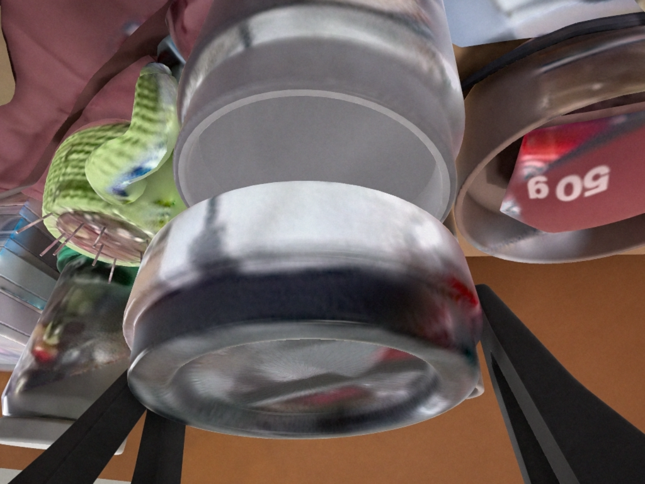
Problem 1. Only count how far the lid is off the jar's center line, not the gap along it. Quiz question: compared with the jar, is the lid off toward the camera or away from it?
Away from it
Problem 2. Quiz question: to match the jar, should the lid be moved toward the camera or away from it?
Toward it
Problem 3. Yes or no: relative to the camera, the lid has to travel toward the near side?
Yes
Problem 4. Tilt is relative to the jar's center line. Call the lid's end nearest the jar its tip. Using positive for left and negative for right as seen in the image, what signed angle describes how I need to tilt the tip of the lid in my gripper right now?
-5°
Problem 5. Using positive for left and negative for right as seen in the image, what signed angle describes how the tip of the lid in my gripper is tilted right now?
5°
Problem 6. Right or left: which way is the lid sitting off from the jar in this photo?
right
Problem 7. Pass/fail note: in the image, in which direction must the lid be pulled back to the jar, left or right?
Left
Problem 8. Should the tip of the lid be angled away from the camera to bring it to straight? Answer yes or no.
no
